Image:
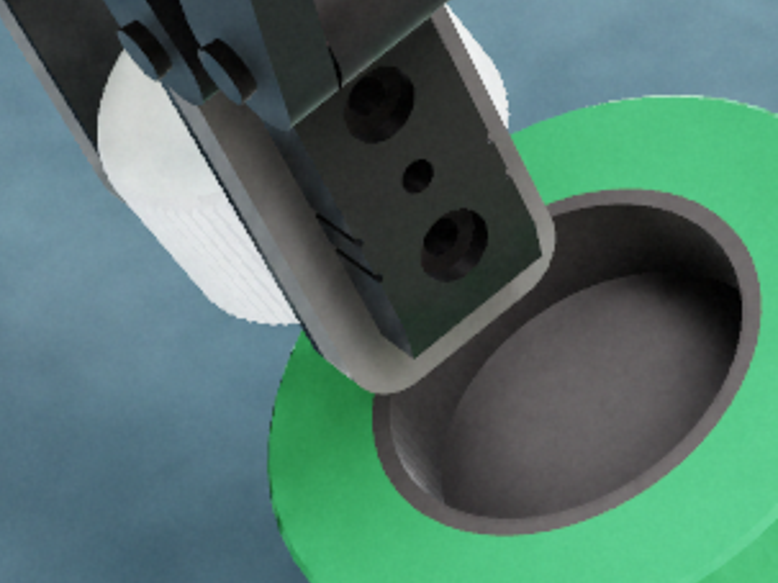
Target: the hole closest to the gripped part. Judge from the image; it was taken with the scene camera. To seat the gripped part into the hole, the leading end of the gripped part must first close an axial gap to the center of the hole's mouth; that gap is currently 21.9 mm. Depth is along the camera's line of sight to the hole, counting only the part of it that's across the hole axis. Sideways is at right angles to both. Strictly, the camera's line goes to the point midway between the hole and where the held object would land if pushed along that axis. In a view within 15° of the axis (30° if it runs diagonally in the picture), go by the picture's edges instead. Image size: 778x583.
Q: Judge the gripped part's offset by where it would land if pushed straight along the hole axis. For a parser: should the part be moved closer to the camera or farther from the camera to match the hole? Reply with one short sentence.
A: It should be moved closer to the camera.
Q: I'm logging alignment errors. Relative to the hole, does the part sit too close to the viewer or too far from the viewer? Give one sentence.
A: It sits too far from the viewer.
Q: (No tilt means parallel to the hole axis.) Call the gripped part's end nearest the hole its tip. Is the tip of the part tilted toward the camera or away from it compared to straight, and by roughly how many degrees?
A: Toward the camera, 3°
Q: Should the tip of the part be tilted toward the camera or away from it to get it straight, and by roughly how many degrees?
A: Away from the camera, 3°
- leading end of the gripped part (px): (347, 178)
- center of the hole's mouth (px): (561, 357)
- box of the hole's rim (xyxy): [390, 203, 742, 518]
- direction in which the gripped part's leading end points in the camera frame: [0.57, 0.57, 0.60]
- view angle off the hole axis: 45 degrees
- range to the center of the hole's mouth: 32.5 cm
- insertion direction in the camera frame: [0.53, 0.56, 0.64]
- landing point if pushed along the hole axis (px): (455, 318)
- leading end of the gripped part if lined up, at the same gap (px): (455, 214)
